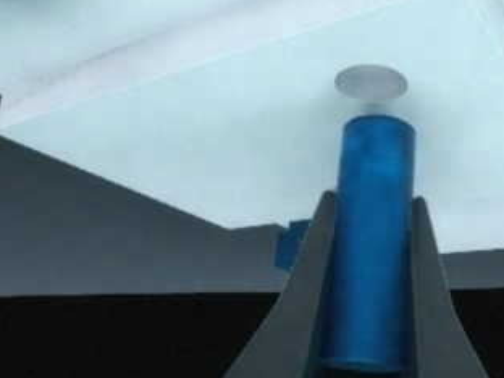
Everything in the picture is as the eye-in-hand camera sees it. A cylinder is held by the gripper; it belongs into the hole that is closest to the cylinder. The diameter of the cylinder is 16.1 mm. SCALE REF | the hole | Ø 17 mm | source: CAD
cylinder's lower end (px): (379, 131)
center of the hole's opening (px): (371, 84)
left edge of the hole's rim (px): (334, 82)
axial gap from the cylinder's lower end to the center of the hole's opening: 15.6 mm
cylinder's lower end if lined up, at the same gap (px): (367, 145)
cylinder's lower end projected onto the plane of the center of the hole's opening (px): (383, 68)
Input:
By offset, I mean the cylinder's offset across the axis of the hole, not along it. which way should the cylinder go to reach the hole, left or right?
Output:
left
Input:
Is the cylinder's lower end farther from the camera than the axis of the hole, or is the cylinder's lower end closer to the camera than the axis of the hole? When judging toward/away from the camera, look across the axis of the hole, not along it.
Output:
closer
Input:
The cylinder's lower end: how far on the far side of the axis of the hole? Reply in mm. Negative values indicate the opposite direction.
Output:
-7.3
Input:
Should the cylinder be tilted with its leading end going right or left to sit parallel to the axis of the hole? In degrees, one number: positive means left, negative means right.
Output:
+1
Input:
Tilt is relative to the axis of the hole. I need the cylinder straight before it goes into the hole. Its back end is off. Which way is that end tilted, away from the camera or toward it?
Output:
Toward the camera.
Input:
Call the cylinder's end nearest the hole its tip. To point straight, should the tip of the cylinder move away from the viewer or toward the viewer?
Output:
toward
